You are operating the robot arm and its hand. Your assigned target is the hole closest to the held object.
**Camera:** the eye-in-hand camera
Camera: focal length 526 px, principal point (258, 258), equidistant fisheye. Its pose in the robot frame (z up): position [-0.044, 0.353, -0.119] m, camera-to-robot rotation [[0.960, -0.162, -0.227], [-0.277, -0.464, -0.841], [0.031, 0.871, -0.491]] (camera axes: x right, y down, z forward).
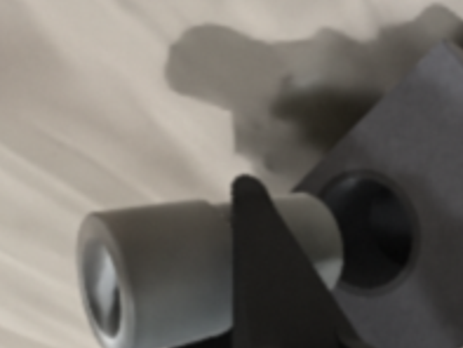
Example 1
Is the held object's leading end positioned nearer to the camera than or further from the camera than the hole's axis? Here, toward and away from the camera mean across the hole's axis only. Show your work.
Leading end at (305, 245), hole at (361, 234)
Gap along the axis ≈ 15.9 mm
Pushed straight in, it lands at (348, 235)
Its miss has a component of 13.2 px further from the camera
Scale that way ≈ 3.92 px/mm
Offset = 13.2 / 3.92 = 3.4 mm
Answer: Further
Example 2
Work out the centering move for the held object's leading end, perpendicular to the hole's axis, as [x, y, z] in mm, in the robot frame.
[3.0, 1.3, 1.1]
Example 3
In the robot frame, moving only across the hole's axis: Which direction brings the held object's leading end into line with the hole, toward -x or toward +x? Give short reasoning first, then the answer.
Move toward the bottom of the picture ≈ 0.5 mm, along [0.08, -0.52, 0.85]
Move further from the camera ≈ -3.4 mm, along [-0.87, -0.46, -0.20]
x: 0.5 × 0.08 + -3.4 × -0.87 = 3.0 mm
Answer: +x
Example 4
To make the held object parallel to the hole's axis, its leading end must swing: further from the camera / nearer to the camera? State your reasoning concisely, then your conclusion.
If it were straight, the held object would be seen about 37° from end-on
It's seen about 48° from end-on
Its back end leans 48 - 37 = 11° further from the camera, so its leading end points nearer to the camera
Answer: Further
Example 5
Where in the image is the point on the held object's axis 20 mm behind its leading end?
(219, 263)
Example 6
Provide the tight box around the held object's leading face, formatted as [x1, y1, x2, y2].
[272, 193, 344, 297]
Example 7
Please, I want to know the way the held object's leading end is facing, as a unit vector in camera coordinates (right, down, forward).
[0.79, -0.16, 0.59]
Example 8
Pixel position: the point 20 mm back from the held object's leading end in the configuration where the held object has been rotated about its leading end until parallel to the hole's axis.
(234, 263)
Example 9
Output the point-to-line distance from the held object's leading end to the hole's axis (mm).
3.4
